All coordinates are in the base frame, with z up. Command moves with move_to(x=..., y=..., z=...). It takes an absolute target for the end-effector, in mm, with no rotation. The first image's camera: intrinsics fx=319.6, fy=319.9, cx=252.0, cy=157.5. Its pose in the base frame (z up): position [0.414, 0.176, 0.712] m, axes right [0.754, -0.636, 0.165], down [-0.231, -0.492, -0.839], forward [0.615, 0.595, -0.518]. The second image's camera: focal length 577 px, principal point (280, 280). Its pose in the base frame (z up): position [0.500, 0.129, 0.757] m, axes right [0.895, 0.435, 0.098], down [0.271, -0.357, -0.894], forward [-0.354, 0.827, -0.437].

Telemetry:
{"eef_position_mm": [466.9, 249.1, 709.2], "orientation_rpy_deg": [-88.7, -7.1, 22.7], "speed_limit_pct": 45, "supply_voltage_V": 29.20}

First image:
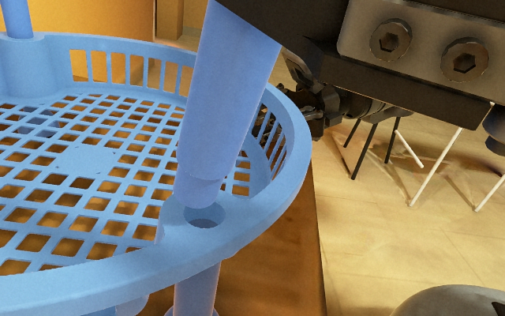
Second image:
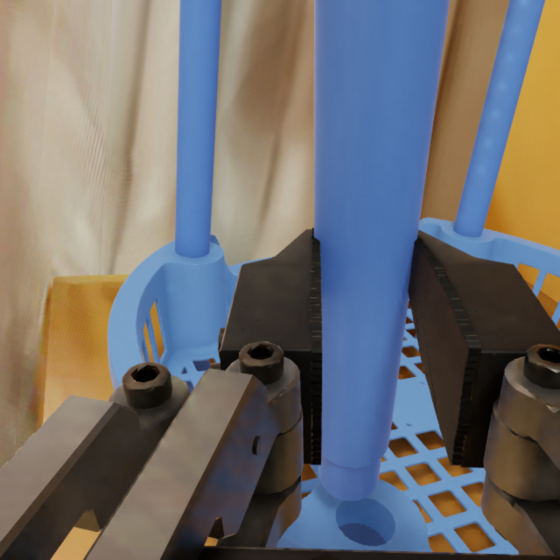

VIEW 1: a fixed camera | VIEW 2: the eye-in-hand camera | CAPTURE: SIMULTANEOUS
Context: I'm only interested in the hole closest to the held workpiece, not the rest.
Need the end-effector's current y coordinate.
249.1 mm
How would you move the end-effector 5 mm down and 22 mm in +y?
move_to(x=466.9, y=271.1, z=704.2)
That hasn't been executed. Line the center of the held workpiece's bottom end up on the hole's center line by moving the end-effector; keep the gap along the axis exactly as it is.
move_to(x=474.5, y=251.2, z=709.2)
